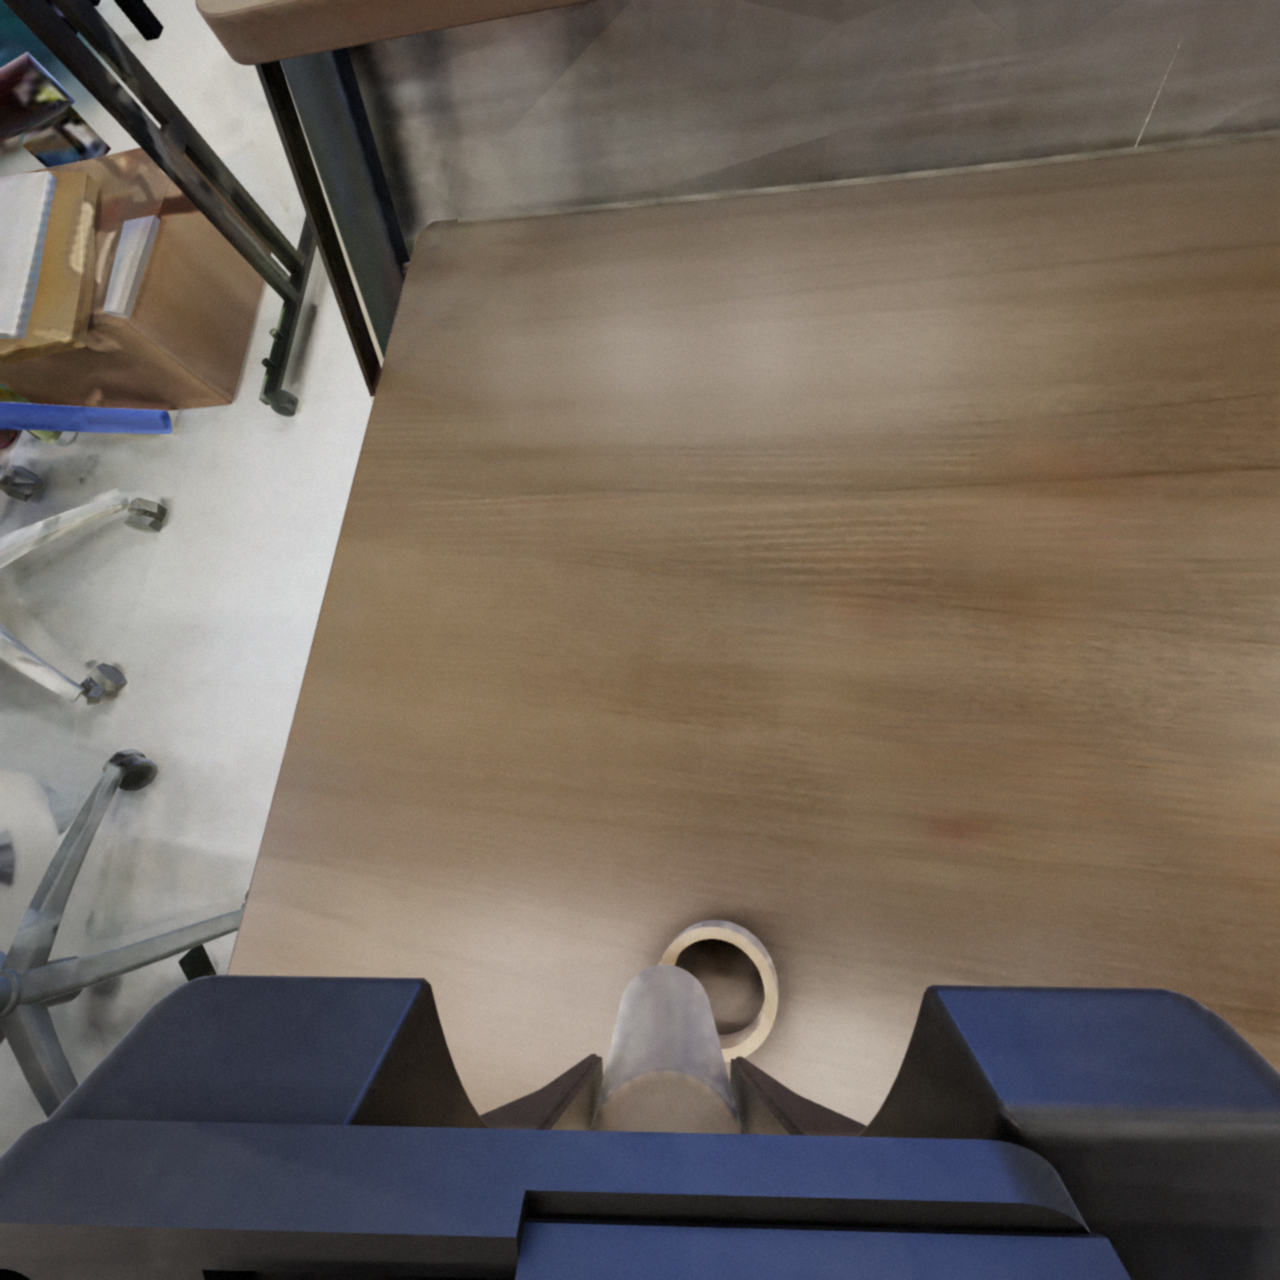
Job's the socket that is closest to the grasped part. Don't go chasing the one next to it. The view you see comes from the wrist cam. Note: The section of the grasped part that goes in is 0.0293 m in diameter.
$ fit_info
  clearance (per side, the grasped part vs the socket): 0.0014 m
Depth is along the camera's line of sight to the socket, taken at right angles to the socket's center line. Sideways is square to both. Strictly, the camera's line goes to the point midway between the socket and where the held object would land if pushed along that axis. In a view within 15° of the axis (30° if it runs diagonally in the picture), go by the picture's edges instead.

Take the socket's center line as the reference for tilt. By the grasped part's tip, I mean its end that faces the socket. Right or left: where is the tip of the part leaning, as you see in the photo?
left

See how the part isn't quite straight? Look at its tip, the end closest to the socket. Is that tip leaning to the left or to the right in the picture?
Left

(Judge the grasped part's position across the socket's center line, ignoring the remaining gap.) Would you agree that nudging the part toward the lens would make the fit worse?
No

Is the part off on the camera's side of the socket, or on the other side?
the other side

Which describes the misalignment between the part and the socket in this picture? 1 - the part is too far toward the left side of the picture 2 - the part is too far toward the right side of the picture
1

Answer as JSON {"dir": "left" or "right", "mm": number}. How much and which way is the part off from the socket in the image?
{"dir": "left", "mm": 10.8}

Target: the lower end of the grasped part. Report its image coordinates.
(665, 1014)

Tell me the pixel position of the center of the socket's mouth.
(714, 992)

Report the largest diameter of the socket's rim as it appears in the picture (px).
110

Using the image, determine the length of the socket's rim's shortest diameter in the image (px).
97

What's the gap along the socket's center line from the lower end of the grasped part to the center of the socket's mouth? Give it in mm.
Can't tell exactly when looking along the axis: roughly 0 to 13 mm. A look from the side would settle it.

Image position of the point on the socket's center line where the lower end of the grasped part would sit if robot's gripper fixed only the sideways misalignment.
(711, 1000)

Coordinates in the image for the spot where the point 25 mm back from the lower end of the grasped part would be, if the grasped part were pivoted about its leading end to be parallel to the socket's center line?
(649, 1040)

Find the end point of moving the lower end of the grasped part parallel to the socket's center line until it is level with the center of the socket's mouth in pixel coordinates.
(670, 1005)
